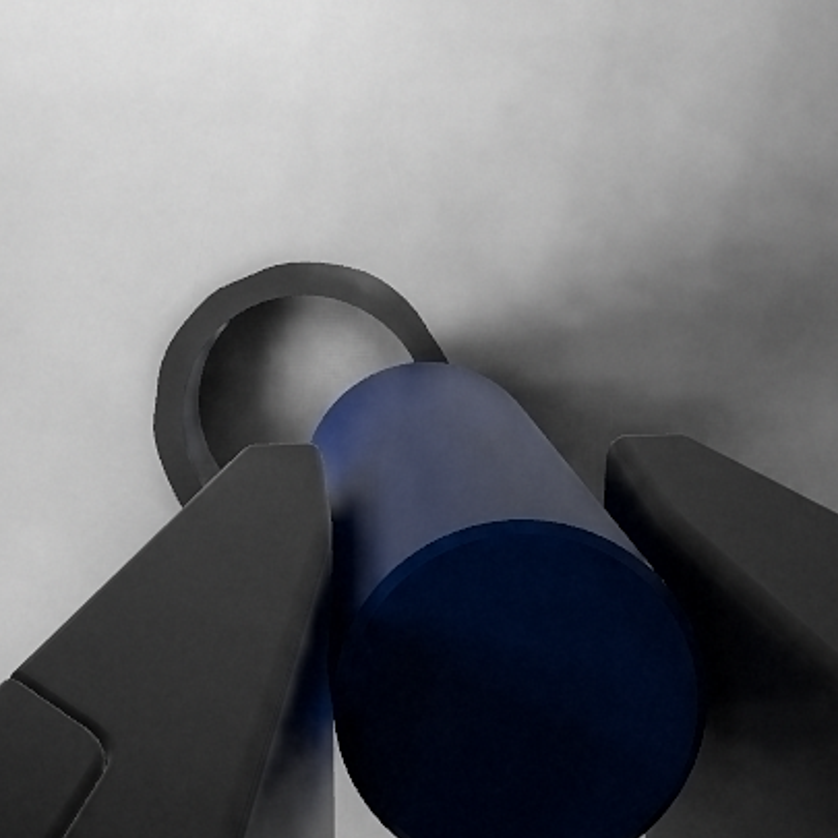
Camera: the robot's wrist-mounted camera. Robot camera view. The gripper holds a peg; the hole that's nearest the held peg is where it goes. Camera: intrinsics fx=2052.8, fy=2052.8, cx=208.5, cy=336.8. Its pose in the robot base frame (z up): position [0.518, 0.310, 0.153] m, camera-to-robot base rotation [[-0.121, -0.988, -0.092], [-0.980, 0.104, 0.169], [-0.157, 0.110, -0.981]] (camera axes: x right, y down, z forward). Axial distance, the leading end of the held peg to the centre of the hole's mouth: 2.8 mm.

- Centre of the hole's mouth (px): (304, 419)
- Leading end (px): (424, 480)
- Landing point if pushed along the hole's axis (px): (426, 473)
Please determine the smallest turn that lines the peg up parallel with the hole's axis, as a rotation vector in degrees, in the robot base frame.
[-8, 2, 0]
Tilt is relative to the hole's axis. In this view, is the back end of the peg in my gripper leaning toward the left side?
No
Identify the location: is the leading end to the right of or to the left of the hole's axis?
Right
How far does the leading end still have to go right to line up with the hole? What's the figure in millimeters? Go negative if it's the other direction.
-8.4
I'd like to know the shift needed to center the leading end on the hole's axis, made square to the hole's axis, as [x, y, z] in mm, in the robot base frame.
[4.5, 7.9, 0.0]
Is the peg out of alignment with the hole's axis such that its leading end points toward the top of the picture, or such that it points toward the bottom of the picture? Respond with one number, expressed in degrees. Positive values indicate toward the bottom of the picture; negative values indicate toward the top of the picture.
-1
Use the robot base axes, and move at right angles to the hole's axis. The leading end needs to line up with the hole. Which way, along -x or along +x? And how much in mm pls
4.5 mm +x
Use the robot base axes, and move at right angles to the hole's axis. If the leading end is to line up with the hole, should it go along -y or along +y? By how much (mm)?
7.9 mm +y
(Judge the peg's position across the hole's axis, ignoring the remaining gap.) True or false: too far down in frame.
True
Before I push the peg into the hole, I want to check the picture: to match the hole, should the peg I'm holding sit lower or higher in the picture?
higher
